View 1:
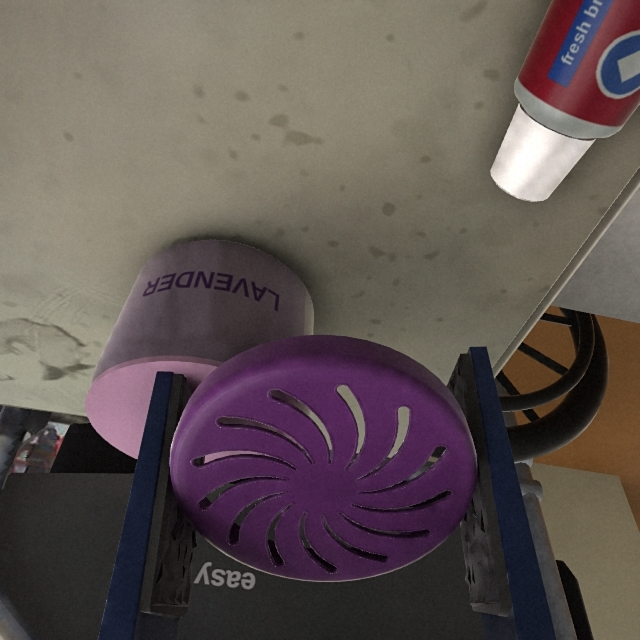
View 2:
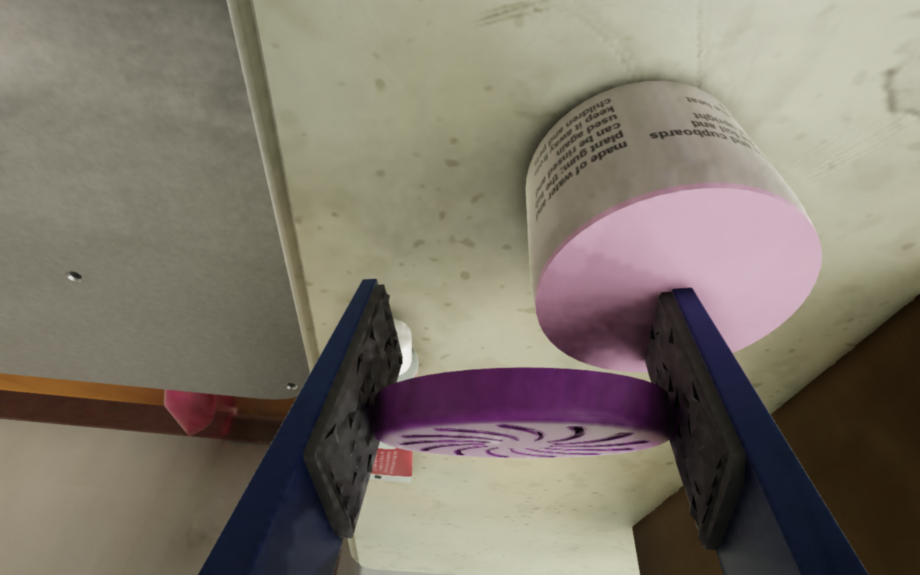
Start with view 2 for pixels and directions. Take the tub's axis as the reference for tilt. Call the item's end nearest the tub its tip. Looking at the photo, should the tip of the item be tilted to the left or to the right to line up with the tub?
To the left.
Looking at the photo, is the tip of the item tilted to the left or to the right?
To the right.
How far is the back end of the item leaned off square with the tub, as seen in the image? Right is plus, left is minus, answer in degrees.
-4°
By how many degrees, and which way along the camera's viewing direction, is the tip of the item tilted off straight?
18° toward the camera
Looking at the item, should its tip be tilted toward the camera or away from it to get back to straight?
away
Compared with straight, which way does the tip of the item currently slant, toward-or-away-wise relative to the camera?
Toward the camera
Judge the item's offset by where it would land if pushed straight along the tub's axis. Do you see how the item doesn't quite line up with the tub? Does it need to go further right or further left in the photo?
It needs to go further right.
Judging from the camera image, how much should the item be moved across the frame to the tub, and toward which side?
35.7 mm toward the right
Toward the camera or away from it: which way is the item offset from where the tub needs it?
Away
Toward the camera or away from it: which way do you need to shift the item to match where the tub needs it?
Toward
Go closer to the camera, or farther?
Closer.
